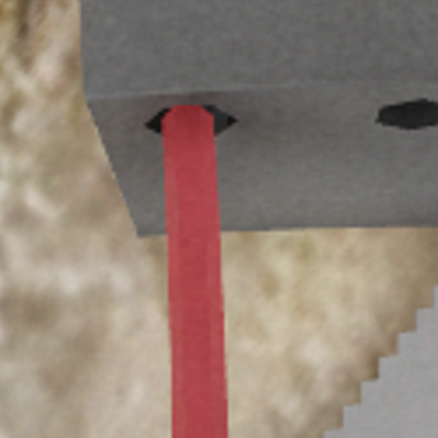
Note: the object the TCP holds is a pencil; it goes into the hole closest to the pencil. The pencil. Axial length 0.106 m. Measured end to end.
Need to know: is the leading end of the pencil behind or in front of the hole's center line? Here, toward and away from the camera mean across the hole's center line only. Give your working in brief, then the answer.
Leading end at (187, 117), hole at (190, 122)
Gap along the axis ≈ 0.6 mm
Pushed straight in, it lands at (187, 113)
Its miss has a component of 9.9 px toward the viewer
Scale that way ≈ 3.03 px/mm
Offset = 9.9 / 3.03 = 3.3 mm
=> in front
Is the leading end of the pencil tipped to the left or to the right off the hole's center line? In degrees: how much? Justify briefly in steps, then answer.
Leading end at (187, 117)
30 mm back along its center line: (197, 351)
If it were straight, that would be at (202, 364)
The difference has a component of 3.8 px to the left
At about 9.03 px/mm, that's 3.8 / 9.03 = 0.4 mm
Its tail end leans asin(0.4 / 30) = 1° that way, so its leading end points to the right
=> 1° right
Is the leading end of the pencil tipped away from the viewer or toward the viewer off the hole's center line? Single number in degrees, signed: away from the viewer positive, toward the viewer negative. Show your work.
If it were straight, the pencil would be seen about 68° from end-on
It's seen about 58° from end-on
Its tail end leans 68 - 58 = 10° toward the viewer, so its leading end points away from the viewer
=> +10
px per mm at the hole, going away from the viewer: 3.0
